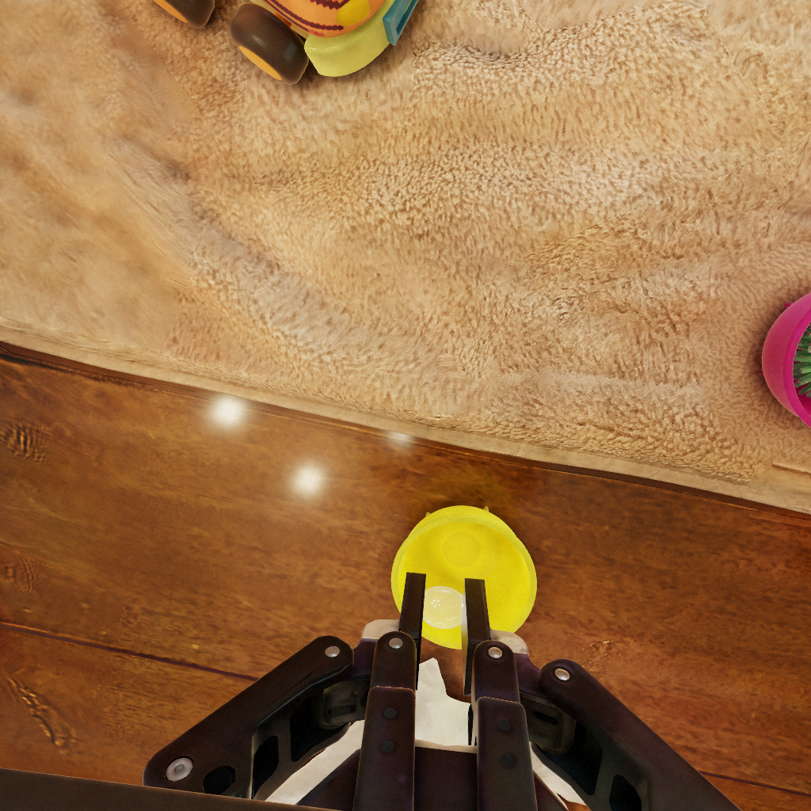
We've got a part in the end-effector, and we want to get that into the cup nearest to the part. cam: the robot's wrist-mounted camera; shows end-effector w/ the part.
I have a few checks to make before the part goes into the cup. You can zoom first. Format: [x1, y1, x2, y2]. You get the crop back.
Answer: [290, 410, 590, 710]
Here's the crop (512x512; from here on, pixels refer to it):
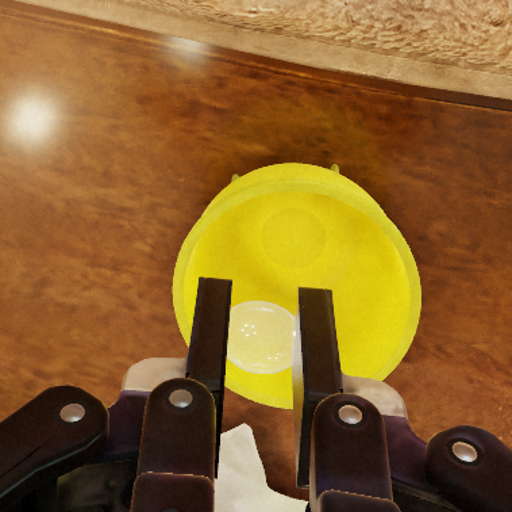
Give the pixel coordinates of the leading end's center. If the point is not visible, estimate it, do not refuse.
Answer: x=260, y=327
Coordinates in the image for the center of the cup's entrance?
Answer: x=295, y=298
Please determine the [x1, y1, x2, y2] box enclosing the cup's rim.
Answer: [182, 192, 410, 400]
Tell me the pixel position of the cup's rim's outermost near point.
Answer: x=297, y=191
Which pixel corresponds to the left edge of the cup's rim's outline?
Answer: x=182, y=293
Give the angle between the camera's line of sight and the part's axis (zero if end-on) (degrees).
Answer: 45
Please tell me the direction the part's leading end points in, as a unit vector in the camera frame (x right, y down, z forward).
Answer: [0.09, -0.41, 0.91]
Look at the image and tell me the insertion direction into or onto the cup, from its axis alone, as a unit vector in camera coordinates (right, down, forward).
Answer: [0.10, -0.18, 0.98]
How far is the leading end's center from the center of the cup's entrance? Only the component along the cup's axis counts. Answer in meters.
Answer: 0.0136 m
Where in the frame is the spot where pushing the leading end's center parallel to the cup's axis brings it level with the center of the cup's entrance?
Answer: x=262, y=296
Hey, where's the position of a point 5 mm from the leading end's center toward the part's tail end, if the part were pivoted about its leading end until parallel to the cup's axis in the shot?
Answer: x=260, y=340
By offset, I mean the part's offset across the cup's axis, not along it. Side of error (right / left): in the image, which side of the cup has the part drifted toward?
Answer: Left
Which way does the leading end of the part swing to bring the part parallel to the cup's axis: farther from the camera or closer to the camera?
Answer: Farther
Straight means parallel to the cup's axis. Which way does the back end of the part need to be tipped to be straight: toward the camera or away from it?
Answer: The back end needs to be tipped toward the camera.
